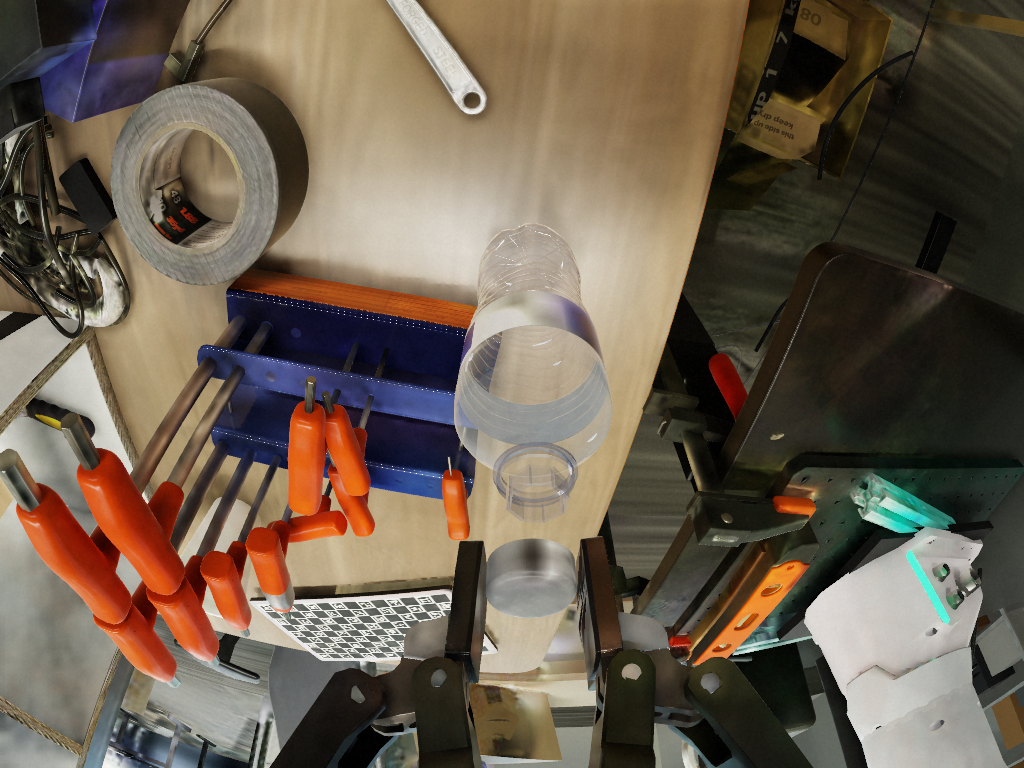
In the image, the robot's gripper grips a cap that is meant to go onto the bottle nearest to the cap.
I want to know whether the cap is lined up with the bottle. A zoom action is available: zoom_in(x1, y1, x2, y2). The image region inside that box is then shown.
zoom_in(430, 460, 600, 630)
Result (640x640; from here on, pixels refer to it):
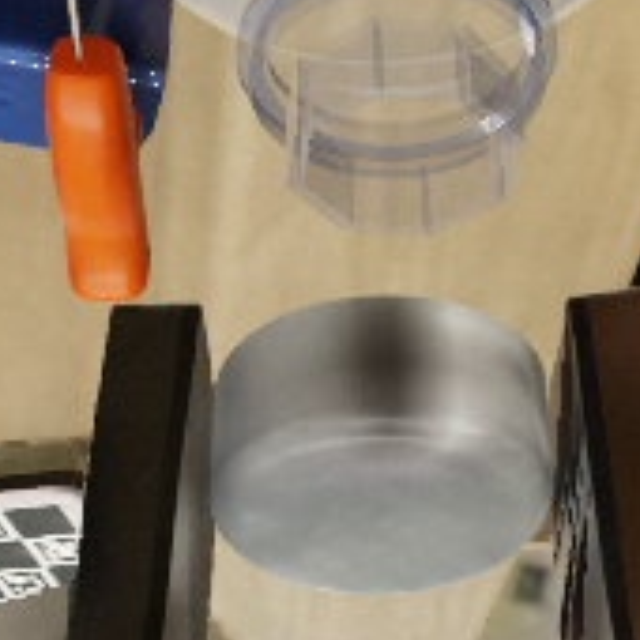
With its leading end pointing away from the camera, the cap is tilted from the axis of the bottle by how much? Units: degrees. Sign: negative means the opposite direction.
1
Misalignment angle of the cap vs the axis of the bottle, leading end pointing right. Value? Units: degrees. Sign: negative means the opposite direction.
1
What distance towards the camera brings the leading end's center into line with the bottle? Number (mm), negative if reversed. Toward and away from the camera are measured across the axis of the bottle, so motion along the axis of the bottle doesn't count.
-2.2
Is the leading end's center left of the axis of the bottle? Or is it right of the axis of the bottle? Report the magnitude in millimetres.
2.9 mm left
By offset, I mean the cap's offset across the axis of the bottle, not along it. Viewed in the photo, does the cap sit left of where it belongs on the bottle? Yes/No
Yes
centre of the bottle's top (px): [405, 164]
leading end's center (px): [380, 396]
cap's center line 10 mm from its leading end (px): [382, 502]
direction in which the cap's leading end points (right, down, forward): [0.01, -0.58, 0.82]
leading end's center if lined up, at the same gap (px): [418, 408]
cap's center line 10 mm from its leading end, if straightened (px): [384, 504]
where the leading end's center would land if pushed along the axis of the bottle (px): [371, 150]
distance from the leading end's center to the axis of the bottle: 3.6 mm
